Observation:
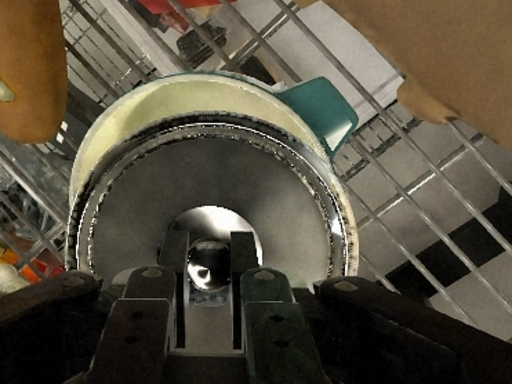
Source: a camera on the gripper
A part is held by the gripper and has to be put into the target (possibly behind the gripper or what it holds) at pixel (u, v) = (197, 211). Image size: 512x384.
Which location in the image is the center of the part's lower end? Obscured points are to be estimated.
[208, 252]

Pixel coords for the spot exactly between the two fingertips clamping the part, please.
[209, 260]

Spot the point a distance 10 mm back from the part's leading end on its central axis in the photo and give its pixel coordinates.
[209, 264]

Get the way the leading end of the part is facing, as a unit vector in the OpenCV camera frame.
[0.06, -0.16, 0.98]

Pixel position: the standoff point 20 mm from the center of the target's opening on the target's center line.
[190, 228]

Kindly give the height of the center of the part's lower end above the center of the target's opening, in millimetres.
57.7 mm

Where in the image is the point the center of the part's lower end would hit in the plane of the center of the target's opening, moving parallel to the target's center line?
[226, 198]

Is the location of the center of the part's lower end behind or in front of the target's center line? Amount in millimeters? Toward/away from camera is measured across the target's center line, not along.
in front, 11.2 mm

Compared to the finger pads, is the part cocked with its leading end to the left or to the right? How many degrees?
left, 1°

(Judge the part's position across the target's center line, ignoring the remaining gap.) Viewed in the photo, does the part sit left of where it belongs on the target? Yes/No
No

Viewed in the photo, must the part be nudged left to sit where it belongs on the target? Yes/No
Yes

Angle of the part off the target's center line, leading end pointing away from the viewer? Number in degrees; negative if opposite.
+6

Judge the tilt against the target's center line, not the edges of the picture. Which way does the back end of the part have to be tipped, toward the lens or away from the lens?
Away from the lens
